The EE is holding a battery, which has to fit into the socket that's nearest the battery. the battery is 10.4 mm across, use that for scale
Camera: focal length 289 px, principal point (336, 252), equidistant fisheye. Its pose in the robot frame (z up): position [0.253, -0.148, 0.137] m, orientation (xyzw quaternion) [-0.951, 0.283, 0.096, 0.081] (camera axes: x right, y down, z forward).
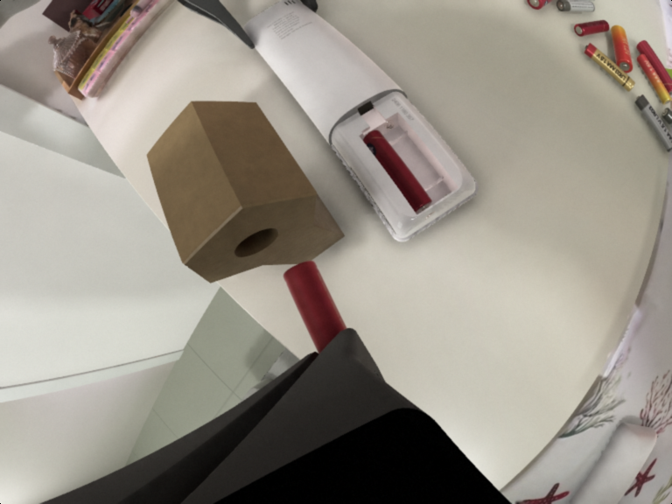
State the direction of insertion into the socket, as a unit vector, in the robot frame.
[0.00, 1.00, 0.00]
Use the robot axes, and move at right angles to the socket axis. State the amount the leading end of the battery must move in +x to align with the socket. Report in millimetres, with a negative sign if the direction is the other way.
-7.5
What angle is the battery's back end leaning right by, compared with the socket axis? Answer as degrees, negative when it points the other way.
-6
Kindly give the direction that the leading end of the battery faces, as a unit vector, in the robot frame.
[0.10, 0.99, -0.03]
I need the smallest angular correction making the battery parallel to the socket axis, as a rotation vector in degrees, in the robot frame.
[2, 0, 6]
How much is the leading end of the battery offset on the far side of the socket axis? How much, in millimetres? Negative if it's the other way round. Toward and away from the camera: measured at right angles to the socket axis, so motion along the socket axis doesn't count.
-2.3
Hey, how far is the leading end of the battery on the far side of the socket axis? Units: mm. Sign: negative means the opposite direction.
-2.3
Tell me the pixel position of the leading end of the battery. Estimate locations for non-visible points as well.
(298, 267)
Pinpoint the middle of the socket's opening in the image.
(256, 243)
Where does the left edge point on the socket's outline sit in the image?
(235, 255)
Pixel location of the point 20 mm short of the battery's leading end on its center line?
(328, 330)
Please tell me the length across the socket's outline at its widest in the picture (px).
49 px
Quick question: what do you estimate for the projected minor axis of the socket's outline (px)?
18 px
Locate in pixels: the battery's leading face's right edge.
(314, 259)
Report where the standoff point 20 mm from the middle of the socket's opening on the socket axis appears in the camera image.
(288, 299)
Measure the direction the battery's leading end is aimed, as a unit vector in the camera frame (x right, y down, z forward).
[-0.43, -0.87, 0.22]
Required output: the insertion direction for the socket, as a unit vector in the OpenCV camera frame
[-0.52, -0.83, 0.21]
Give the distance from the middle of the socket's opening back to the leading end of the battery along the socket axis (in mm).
13.5 mm
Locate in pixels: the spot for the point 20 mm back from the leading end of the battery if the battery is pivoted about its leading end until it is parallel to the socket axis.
(334, 327)
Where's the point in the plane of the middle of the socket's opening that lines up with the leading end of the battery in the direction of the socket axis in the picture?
(276, 229)
